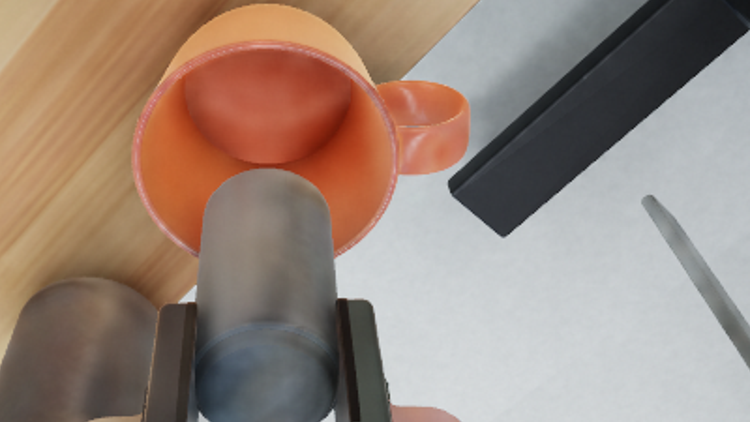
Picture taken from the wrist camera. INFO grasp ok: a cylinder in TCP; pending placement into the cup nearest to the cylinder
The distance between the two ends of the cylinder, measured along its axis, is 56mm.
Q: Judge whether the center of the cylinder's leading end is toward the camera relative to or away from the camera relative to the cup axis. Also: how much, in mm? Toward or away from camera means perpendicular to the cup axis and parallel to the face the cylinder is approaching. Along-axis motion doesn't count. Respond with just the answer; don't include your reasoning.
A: Away, 12 mm

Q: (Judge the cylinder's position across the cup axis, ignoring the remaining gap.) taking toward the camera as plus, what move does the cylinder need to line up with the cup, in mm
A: +12 mm

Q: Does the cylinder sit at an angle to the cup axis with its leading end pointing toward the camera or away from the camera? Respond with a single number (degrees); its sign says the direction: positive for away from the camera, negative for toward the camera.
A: -1

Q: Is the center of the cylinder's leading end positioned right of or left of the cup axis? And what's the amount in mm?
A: 0 mm

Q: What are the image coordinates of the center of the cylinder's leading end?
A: (267,221)

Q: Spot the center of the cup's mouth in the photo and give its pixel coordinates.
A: (266,166)

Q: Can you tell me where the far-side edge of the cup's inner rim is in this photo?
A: (264,269)

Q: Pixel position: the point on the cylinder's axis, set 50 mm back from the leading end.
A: (266,376)

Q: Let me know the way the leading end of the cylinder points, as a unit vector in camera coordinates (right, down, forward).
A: [-0.05, -0.51, 0.86]

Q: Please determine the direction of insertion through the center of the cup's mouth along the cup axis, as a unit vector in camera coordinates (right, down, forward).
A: [-0.04, -0.49, 0.87]

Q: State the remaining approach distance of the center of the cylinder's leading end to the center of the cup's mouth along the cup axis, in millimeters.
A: 3 mm

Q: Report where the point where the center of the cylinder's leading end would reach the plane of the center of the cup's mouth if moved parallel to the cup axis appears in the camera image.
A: (267,214)

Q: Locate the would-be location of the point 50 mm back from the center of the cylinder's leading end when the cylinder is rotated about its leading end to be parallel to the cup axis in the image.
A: (264,372)
